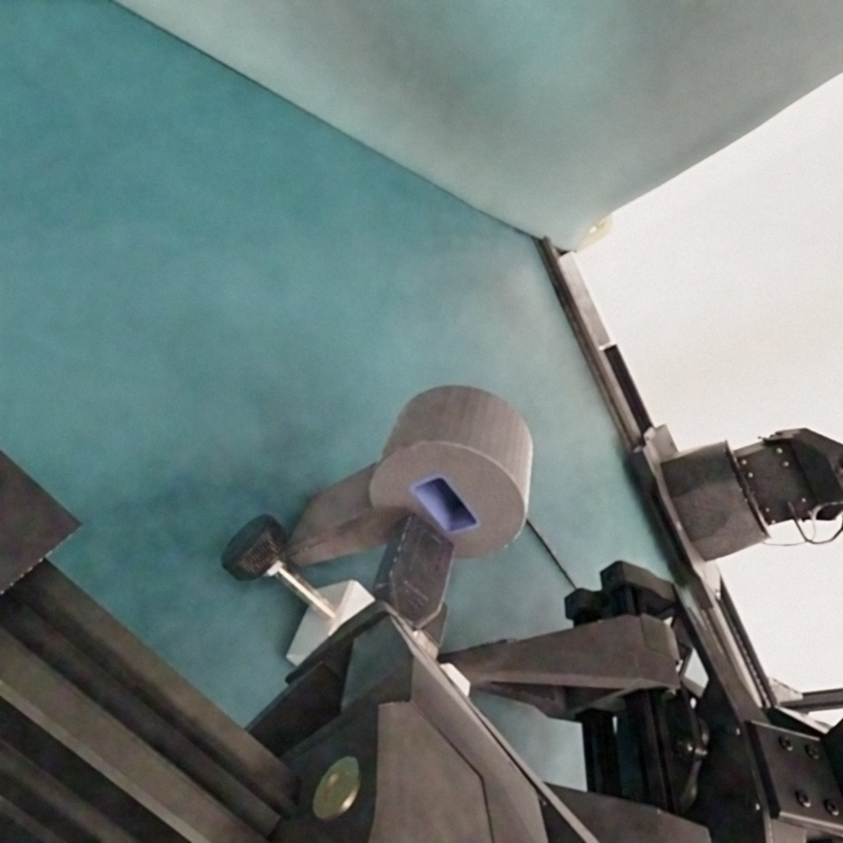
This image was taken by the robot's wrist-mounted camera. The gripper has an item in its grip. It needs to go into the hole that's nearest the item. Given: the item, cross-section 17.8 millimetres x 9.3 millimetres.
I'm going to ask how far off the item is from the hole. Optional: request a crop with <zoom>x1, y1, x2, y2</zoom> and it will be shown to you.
<zoom>320, 400, 560, 640</zoom>
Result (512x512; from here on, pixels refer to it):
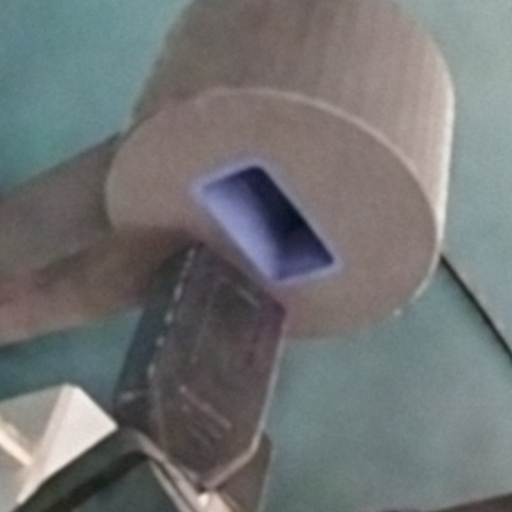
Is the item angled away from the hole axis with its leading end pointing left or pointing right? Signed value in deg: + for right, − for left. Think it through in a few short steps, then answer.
Leading end at (224,286)
20 mm back along its center line: (187,407)
If it were straight, that would be at (190,407)
The difference has a component of 2.8 px left
At about 8.24 px/mm, that's 2.8 / 8.24 = 0.3 mm
Its rear end leans asin(0.3 / 20) = 1° that way, so its leading end points right
Answer: 1
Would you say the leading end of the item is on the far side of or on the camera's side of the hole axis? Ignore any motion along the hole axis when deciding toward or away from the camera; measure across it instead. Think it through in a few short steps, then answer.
Leading end at (224,286), hole at (267,226)
Gap along the axis ≈ 2.2 mm
Pushed straight in, it lands at (228,274)
Its miss has a component of 57.0 px away from the camera
Scale that way ≈ 5.16 px/mm
Offset = 57.0 / 5.16 = 11.0 mm
Answer: Far side
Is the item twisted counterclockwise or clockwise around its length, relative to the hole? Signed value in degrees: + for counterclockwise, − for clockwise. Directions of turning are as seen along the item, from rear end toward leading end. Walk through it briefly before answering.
Across its leading end, its midline runs from (177,247) to (270,323)
Matched to the hole, that would run from (188,242) to (260,327)
So it's rolled about 13° counterclockwise
Answer: 13
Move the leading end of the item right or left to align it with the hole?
Right
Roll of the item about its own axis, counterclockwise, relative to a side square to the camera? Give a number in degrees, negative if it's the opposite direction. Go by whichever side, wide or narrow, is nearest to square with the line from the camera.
-30
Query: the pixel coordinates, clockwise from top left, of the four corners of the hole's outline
(192,188), (259,162), (339,263), (273,284)
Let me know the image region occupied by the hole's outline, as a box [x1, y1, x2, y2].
[192, 162, 339, 284]
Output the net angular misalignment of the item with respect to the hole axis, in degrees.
1°
